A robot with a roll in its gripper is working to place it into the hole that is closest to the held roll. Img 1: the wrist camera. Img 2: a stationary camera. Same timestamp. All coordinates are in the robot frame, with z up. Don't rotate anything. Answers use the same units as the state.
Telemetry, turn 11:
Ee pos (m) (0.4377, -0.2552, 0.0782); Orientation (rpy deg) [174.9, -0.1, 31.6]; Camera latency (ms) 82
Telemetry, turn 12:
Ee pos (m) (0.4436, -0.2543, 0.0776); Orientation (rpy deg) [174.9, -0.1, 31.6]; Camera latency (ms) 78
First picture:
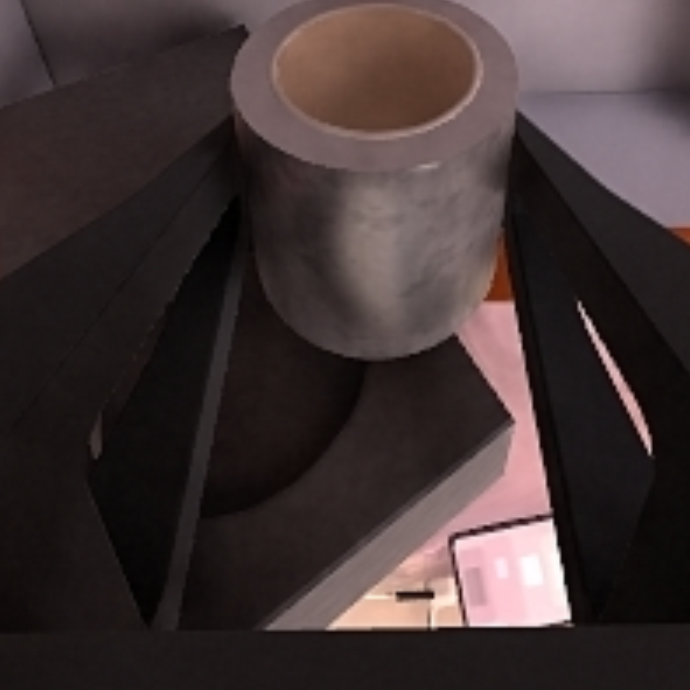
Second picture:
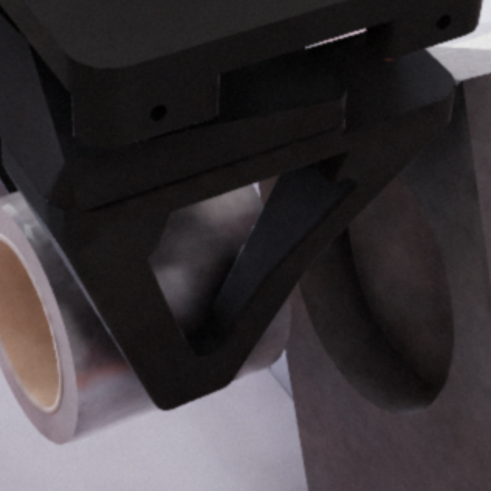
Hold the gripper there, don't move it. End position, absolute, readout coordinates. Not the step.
(0.4436, -0.2543, 0.0776)
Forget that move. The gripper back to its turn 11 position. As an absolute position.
(0.4377, -0.2552, 0.0782)
